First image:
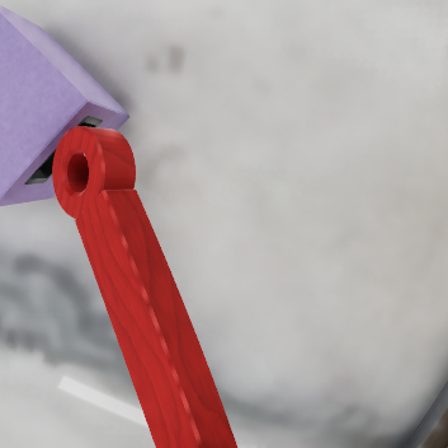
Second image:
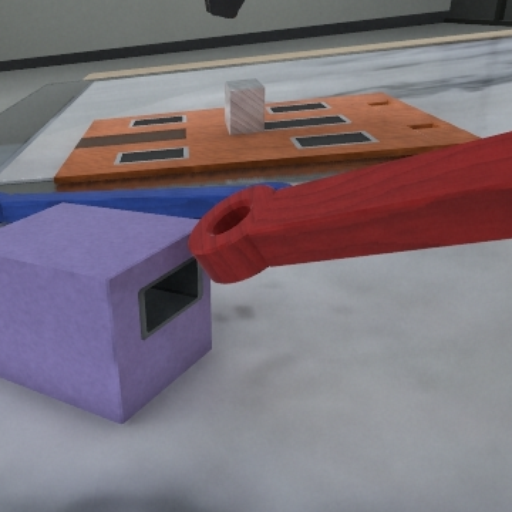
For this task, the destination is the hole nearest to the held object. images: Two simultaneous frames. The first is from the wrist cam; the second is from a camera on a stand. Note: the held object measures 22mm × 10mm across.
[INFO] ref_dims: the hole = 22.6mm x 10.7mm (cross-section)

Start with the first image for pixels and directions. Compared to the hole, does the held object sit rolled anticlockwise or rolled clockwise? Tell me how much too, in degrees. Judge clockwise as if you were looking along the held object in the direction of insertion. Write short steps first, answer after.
Across its leading end, its midline runs from (60, 136) to (93, 138)
Matched to the hole, that would run from (65, 131) to (88, 143)
So it's rolled about 24° anticlockwise
So: 24° anticlockwise
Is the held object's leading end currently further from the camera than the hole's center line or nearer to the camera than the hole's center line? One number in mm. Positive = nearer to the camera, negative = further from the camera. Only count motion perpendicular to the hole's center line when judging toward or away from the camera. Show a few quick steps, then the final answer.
The first image: leading end at (77, 137), hole at (63, 151)
The second image: leading end at (206, 240), hole at (173, 294)
Let g be the gap along the axis, d the offset away from the first image's camera, and s the offset to the right in the first image
s ≈ 5.3 mm
In the first image it looks -0.4 mm out along the axis: 0.95 g + 0.33 d - 0.01 s = -0.4
In the second image it looks -14.0 mm across the axis (down is positive): 0.98 d - 0.2 s = -14.0
Solving: g = 4.2 mm, d = -13.2 mm
So: 13.2
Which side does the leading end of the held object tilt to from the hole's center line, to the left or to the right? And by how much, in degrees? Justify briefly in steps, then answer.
Leading end at (77, 137)
50 mm back along its center line: (151, 326)
If it were straight, that would be at (208, 291)
The difference has a component of 63.5 px to the left
At about 4.44 px/mm, that's 63.5 / 4.44 = 14.3 mm
Its back end leans asin(14.3 / 50) = 17° that way, so its leading end points to the right
So: 17° right
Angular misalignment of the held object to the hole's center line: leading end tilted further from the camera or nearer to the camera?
further
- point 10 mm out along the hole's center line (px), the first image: (85, 177)
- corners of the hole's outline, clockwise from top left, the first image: (82, 121), (97, 125), (47, 178), (30, 179)
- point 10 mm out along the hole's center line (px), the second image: (209, 302)
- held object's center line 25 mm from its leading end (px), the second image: (292, 225)
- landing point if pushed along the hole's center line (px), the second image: (191, 238)
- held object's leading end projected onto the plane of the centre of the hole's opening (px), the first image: (67, 126)
